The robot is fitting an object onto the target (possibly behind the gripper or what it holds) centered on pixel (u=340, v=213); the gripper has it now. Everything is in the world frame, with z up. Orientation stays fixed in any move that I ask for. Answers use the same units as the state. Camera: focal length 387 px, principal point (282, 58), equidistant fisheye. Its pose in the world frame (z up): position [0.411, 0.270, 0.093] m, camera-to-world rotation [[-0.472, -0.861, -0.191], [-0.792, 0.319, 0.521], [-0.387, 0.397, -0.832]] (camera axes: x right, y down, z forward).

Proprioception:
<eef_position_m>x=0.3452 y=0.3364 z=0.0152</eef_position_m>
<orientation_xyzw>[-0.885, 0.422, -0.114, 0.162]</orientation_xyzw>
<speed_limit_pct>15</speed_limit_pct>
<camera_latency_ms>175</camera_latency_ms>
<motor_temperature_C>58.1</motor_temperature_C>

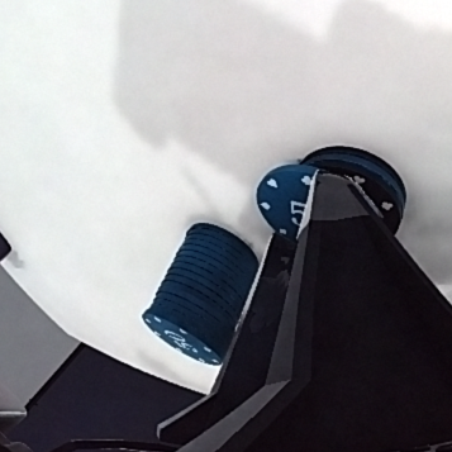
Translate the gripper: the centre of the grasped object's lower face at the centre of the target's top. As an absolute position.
x=0.3396 y=0.3317 z=0.0113
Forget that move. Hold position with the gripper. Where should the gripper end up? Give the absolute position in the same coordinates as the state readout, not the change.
x=0.3452 y=0.3364 z=0.0152
